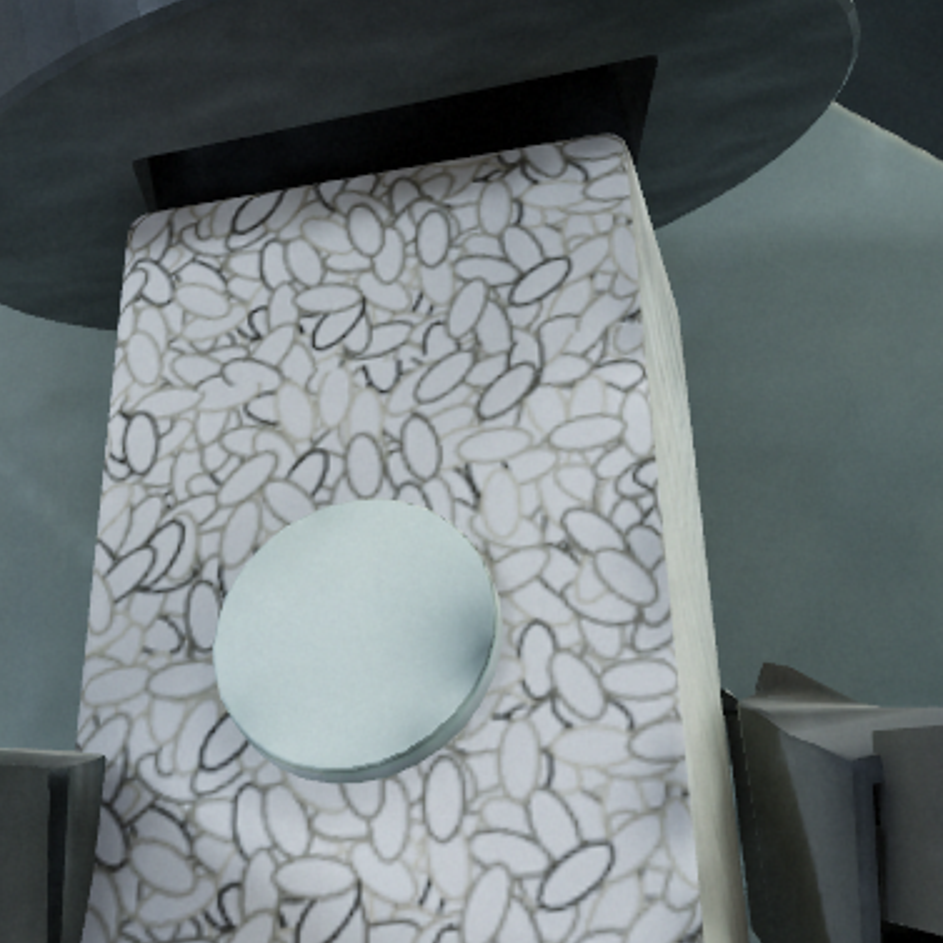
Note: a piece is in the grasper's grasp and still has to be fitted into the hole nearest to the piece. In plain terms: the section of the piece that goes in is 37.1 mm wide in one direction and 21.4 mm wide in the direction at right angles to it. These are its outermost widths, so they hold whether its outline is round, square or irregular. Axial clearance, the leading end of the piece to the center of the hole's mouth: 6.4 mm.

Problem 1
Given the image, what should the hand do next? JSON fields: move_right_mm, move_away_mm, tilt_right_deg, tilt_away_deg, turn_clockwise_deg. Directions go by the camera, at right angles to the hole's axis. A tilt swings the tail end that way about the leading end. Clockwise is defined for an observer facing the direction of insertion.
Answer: {"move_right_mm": 0.9, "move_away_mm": -2.7, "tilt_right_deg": 10, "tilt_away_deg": 19, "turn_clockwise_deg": 12}
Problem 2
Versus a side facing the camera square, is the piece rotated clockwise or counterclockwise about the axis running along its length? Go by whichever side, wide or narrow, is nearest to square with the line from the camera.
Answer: counterclockwise
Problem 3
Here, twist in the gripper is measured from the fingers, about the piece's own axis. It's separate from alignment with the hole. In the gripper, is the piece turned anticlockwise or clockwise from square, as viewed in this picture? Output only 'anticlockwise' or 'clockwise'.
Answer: anticlockwise
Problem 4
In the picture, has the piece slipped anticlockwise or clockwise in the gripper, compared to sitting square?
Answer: anticlockwise
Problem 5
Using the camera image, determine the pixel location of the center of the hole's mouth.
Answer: [400, 165]
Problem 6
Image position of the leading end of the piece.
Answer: [408, 258]
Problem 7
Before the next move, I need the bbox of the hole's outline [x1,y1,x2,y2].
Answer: [130, 53, 659, 266]
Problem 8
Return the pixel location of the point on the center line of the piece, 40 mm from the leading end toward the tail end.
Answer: [413, 769]
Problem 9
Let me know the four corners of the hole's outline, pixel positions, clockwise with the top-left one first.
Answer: [130, 160], [659, 53], [635, 170], [167, 266]
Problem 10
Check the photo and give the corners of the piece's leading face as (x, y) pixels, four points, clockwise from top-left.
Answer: [126, 212], [624, 125], [677, 301], [218, 374]
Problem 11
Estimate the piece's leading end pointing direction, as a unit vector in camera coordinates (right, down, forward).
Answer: [0.00, -0.72, 0.70]
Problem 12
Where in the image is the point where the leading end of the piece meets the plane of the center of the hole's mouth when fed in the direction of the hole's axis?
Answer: [390, 180]
